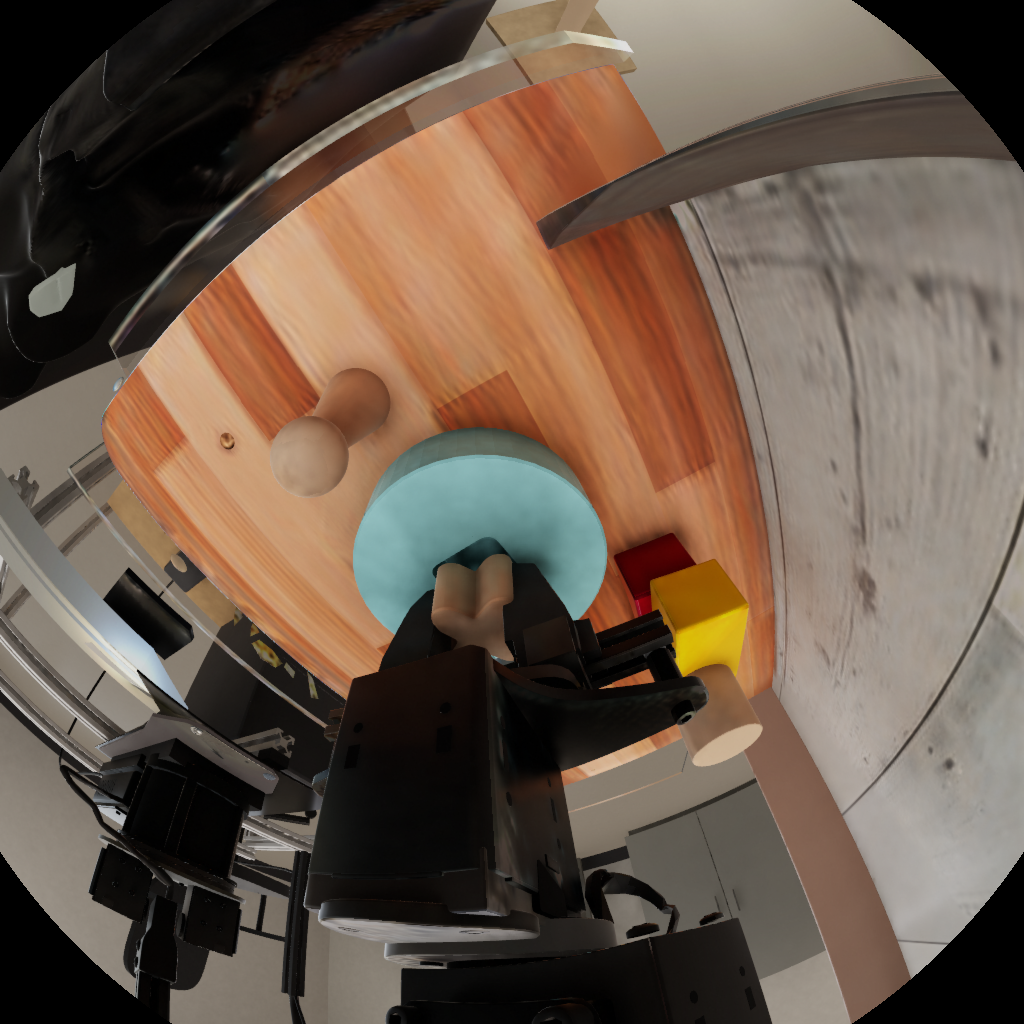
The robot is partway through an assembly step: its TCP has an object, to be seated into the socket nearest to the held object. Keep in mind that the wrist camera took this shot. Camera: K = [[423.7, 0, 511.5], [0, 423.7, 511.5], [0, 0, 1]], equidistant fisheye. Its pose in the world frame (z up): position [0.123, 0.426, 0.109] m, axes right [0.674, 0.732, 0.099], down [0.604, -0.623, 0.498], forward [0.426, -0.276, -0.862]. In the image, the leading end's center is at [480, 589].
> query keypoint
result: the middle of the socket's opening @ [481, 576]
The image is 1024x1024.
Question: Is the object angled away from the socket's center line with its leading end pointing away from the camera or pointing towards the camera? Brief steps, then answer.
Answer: Leading end at [480, 589]
20 mm back along its center line: [481, 626]
If it were straight, that would be at [483, 630]
The difference has a component of 3.6 px towards the camera
At about 2.22 px/mm, that's 3.6 / 2.22 = 1.6 mm
Its rear end leans asin(1.6 / 20) = 5° that way, so its leading end points away from the camera
Final answer: away
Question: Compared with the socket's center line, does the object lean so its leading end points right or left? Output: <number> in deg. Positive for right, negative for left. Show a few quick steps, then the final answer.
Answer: Leading end at [480, 589]
20 mm back along its center line: [481, 626]
If it were straight, that would be at [483, 630]
The difference has a component of 1.8 px left
At about 3.21 px/mm, that's 1.8 / 3.21 = 0.6 mm
Its rear end leans asin(0.6 / 20) = 2° that way, so its leading end points right
Final answer: 2
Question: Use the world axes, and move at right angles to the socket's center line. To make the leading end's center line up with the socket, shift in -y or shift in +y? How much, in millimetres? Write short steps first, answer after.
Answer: Move right ≈ 0.5 mm, along [0.67, 0.74, 0.00]
Move away from the camera ≈ -2.8 mm, along [0.74, -0.67, 0.00]
y: 0.5 × 0.74 + -2.8 × -0.67 = 2.2 mm
Final answer: +y, 2.2 mm
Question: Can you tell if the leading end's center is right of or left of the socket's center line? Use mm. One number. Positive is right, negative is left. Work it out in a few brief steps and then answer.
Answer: Leading end at [480, 589], socket at [481, 576]
Gap along the axis ≈ 3.6 mm
Pushed straight in, it lands at [480, 582]
Its miss has a component of 1.3 px left
Scale that way ≈ 2.83 px/mm
Offset = 1.3 / 2.83 = 0.5 mm
Final answer: -0.5
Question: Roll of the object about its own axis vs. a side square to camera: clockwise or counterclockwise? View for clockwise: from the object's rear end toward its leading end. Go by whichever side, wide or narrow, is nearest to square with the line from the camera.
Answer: counterclockwise
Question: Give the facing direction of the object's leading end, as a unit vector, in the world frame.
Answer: [0.08, -0.03, -1.00]
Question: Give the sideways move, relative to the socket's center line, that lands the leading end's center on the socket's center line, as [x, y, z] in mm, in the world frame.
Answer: [-1.7, 2.2, 0.0]
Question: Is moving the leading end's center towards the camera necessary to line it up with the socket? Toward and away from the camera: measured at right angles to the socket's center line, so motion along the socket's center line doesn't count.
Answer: yes
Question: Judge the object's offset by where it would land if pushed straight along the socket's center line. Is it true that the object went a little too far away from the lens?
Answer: Yes
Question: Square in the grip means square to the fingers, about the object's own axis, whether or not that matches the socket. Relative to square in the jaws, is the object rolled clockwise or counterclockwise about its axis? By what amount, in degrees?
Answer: clockwise, 10°
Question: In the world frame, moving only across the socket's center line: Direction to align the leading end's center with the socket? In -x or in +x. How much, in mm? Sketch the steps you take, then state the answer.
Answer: Move right ≈ 0.5 mm, along [0.67, 0.74, 0.00]
Move away from the camera ≈ -2.8 mm, along [0.74, -0.67, 0.00]
x: 0.5 × 0.67 + -2.8 × 0.74 = -1.7 mm
Final answer: -x, 1.7 mm
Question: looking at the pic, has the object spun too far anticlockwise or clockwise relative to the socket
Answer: clockwise
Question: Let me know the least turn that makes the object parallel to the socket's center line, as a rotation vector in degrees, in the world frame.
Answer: [2, 4, 0]
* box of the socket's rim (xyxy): [427, 531, 533, 615]
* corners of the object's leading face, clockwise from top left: [434, 565], [509, 550], [523, 610], [455, 623]
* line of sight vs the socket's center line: 39°
